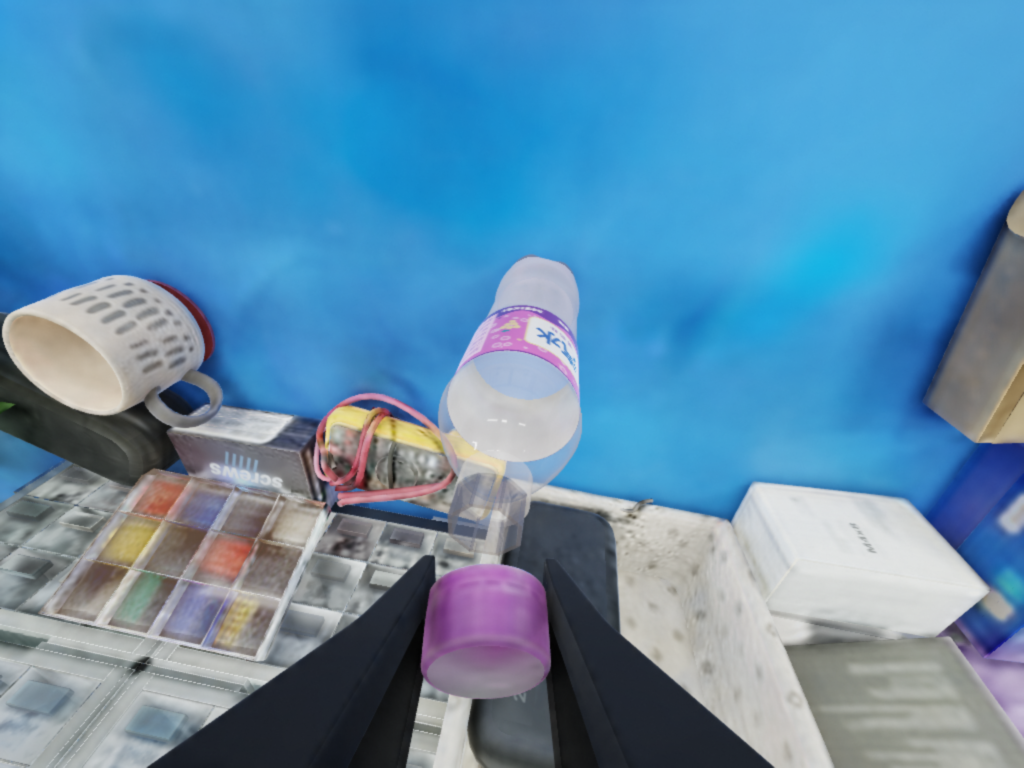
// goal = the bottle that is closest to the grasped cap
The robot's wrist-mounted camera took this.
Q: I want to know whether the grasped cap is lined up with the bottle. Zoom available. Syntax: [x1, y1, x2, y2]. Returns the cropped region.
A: [400, 440, 660, 700]
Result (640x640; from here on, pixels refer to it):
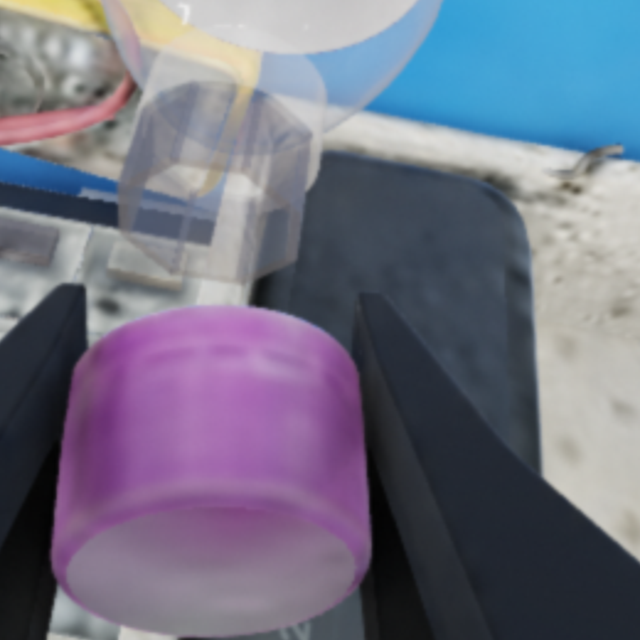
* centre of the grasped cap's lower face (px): (215, 388)
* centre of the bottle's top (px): (207, 224)
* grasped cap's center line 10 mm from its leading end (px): (213, 492)
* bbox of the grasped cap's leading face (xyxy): [71, 302, 359, 461]
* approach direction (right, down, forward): [0.13, -0.53, 0.84]
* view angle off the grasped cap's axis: 61 degrees
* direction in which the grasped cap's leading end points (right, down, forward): [-0.03, -0.54, 0.84]
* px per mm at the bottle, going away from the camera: 5.0
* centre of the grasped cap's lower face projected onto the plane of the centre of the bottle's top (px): (248, 214)
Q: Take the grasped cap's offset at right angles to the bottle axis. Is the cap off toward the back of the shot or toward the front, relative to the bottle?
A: Toward the front
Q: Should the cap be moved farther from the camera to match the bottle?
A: Yes
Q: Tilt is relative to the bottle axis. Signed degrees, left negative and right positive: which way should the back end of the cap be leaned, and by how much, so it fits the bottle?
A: -10°
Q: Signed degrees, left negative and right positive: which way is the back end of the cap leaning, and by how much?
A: +10°
